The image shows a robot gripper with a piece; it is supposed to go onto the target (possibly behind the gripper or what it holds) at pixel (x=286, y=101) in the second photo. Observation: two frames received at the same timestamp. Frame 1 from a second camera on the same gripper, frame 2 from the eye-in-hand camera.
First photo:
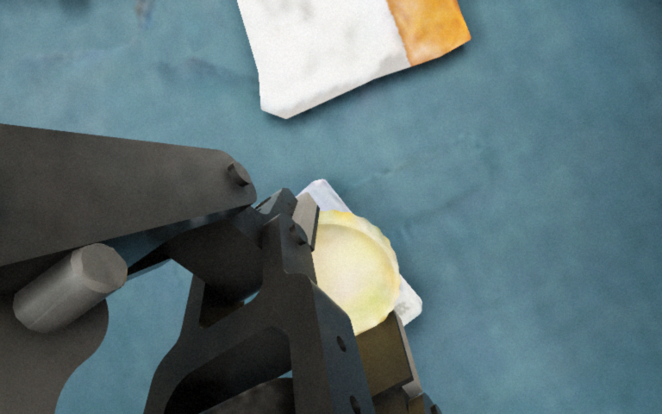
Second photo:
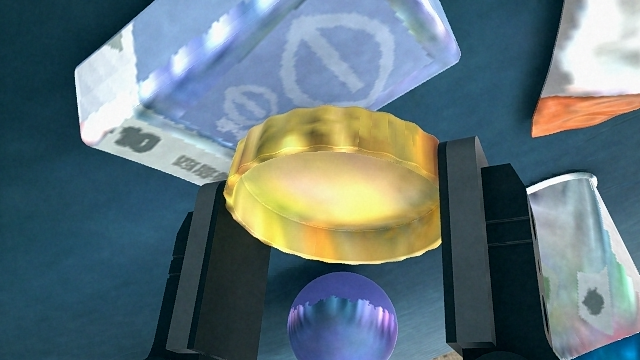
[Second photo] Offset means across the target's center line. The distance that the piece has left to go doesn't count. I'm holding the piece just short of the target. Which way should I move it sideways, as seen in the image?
Left.
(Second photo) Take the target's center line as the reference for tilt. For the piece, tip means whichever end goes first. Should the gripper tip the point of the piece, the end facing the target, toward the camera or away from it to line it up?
Toward the camera
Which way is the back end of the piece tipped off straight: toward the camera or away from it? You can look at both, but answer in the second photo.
The back end is tipped toward the camera.
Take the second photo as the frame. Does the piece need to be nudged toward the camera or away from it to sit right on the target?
Toward it
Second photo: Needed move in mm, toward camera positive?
8 mm
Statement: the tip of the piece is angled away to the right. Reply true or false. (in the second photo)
true
